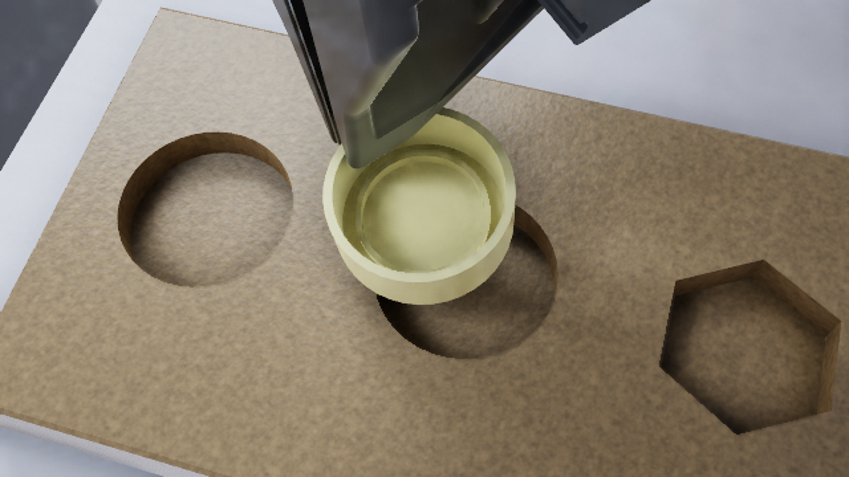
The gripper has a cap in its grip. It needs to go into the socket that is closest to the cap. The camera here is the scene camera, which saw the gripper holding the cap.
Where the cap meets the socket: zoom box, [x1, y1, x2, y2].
[160, 47, 590, 477]
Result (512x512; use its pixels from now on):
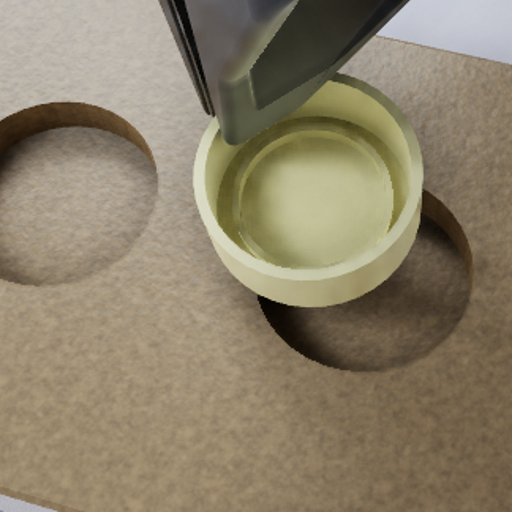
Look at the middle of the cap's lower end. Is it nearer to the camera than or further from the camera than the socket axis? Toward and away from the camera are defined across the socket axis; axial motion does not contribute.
Further
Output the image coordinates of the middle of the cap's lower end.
(313, 207)
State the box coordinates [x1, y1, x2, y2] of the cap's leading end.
[208, 111, 420, 308]
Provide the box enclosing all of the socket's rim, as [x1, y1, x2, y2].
[253, 172, 472, 371]
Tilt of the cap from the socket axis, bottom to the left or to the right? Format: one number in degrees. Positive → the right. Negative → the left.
2
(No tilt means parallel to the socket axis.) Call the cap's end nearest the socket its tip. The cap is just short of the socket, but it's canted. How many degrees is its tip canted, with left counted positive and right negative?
-2°
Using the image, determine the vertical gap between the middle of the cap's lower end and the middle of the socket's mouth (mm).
9.0
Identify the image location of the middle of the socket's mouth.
(363, 267)
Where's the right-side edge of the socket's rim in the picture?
(473, 263)
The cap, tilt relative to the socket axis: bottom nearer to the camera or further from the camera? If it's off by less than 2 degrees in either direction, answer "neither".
Further
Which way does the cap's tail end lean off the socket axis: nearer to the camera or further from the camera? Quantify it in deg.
6 degrees nearer
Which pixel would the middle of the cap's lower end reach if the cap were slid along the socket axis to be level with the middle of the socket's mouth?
(316, 234)
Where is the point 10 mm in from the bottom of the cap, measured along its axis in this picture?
(309, 180)
